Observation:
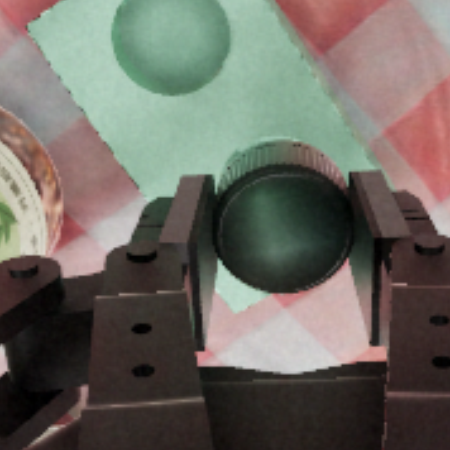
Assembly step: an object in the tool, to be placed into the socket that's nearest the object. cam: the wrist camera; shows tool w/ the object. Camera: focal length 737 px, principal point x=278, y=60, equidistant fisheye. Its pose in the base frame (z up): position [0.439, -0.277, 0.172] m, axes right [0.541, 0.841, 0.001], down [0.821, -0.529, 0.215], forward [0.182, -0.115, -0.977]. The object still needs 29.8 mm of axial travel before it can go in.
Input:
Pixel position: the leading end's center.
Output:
x=282, y=202
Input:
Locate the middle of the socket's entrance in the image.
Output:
x=275, y=190
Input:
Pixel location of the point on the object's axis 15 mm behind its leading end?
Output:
x=283, y=229
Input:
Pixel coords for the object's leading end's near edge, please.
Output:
x=282, y=138
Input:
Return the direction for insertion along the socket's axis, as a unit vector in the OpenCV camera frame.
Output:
[0.00, -0.22, 0.98]
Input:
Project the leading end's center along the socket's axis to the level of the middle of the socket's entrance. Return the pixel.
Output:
x=281, y=157
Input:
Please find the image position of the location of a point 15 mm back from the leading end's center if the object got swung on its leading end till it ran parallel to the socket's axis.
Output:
x=282, y=231
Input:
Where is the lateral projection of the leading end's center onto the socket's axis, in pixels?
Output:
x=275, y=240
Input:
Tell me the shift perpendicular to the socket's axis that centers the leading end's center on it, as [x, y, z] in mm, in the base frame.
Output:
[7.1, -6.3, 0.0]
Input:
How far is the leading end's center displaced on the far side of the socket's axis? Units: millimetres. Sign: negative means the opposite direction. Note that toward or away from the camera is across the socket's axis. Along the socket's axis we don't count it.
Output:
-9.4
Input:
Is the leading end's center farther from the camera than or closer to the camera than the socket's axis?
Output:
Closer
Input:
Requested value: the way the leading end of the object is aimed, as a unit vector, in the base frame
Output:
[0.01, -0.02, -1.00]
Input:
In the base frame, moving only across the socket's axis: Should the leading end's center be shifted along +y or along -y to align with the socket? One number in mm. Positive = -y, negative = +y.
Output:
6.3
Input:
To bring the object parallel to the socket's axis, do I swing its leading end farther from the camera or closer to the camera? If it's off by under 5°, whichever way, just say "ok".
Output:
ok
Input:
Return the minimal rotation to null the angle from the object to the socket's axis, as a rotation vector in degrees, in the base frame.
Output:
[1, 1, 0]
